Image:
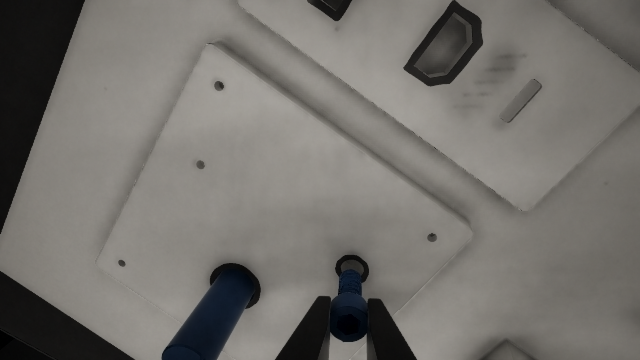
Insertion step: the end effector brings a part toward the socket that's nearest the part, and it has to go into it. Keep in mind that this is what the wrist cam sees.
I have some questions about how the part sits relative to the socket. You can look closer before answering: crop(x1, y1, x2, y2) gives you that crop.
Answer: crop(300, 240, 400, 340)
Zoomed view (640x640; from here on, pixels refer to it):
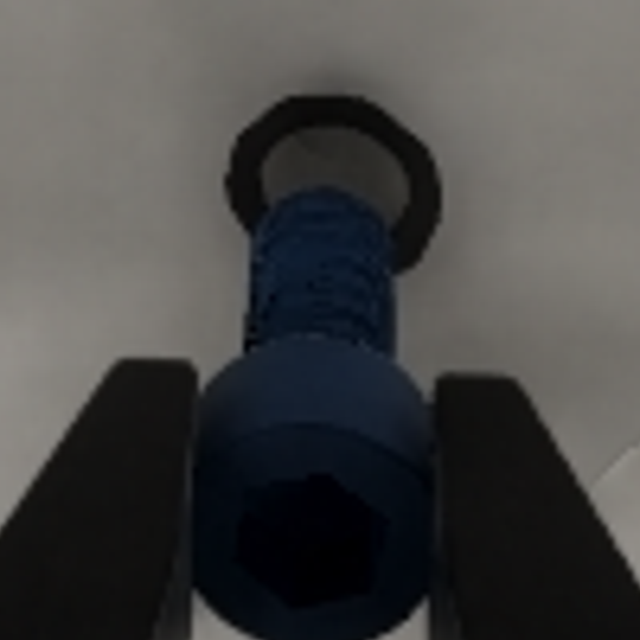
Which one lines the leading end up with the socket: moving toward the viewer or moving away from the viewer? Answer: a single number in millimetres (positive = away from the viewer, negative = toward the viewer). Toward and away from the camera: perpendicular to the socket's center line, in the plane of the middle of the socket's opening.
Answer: -2.1
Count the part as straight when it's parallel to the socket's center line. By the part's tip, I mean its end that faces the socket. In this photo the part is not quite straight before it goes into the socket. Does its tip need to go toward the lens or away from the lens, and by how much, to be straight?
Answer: Toward the lens, 6°
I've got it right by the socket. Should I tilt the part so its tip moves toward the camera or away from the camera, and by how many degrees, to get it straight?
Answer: Tip toward the camera, 6°
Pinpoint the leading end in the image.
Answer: [322, 246]
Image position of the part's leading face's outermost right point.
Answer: [392, 259]
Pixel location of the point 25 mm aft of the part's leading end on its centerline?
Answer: [309, 498]
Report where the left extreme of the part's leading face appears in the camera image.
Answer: [252, 233]
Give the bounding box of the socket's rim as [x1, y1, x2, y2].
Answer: [259, 125, 407, 256]
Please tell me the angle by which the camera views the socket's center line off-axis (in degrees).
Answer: 33°
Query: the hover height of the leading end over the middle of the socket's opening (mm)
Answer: 2.6 mm
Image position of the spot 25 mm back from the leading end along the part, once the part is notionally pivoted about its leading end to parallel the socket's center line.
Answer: [268, 534]
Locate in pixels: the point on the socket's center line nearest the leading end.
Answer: [328, 216]
